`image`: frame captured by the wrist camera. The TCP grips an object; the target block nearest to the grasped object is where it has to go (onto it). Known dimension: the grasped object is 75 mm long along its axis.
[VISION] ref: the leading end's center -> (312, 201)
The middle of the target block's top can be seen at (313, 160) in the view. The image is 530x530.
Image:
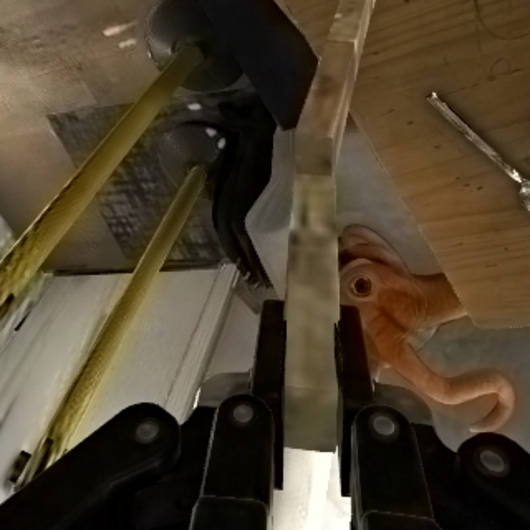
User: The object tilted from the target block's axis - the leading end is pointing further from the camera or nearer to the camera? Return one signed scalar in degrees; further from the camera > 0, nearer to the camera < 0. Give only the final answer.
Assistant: 5.8
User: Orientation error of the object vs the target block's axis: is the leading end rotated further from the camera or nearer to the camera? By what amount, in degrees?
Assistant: Further, 5.8°
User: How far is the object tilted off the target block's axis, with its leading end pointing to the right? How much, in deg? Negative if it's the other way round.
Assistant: -9.5
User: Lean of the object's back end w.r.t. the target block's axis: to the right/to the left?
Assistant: Right
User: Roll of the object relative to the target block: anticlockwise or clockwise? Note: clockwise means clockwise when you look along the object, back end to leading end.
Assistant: Clockwise
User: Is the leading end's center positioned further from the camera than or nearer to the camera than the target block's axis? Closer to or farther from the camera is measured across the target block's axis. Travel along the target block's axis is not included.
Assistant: Further
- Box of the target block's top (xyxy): [293, 132, 332, 186]
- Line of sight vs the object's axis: 42.1°
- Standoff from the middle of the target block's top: 19.1 mm
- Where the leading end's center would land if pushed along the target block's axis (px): (321, 165)
